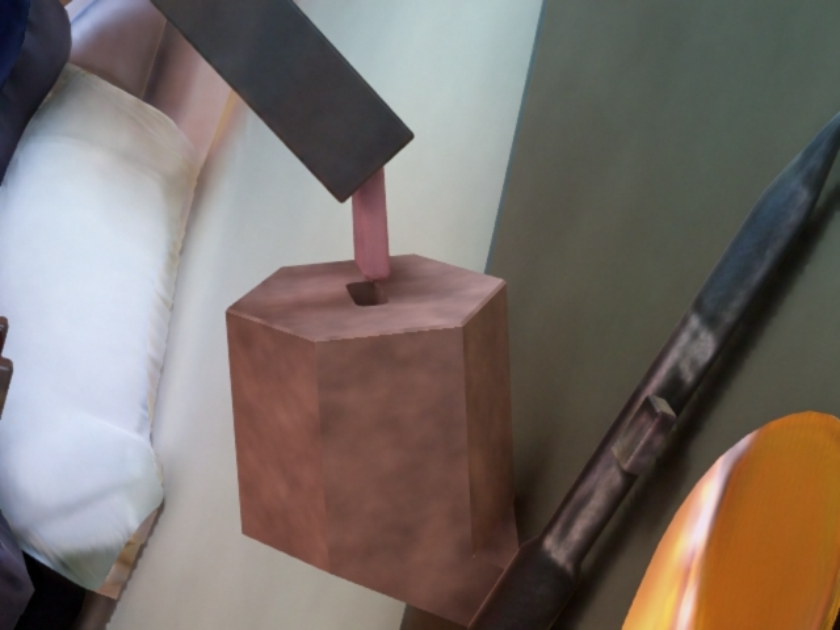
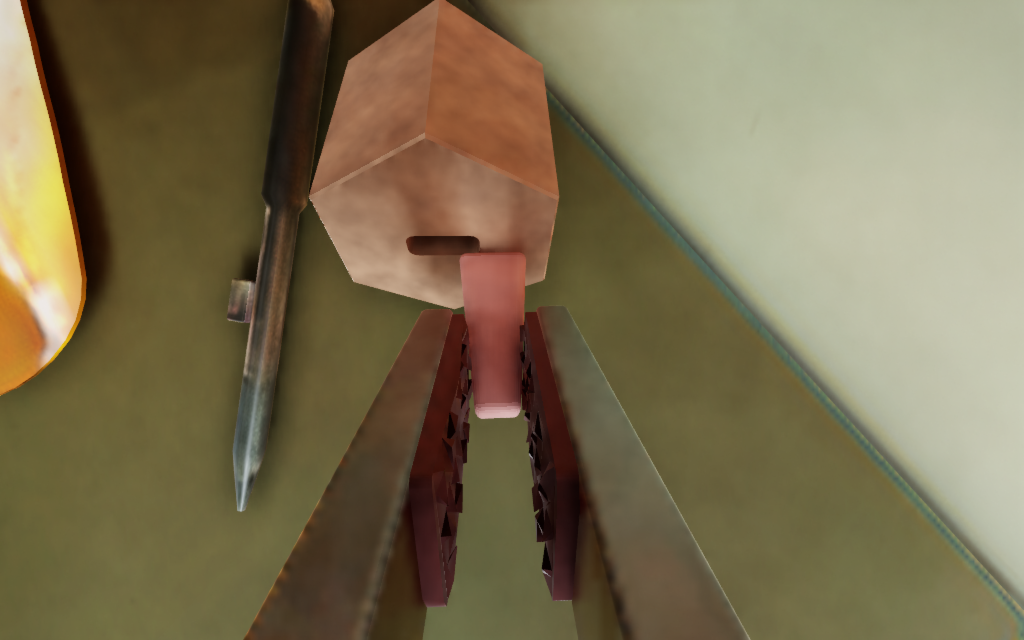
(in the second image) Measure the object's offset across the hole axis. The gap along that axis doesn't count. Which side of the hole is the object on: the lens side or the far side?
the far side

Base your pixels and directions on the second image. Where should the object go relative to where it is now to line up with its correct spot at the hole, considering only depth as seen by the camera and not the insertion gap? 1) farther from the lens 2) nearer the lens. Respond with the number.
2

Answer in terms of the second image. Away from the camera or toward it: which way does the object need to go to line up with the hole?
toward

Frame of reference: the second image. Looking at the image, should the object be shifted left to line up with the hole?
Yes

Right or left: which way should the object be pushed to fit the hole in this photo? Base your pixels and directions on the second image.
It should be pushed to the left.

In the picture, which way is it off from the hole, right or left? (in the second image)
right
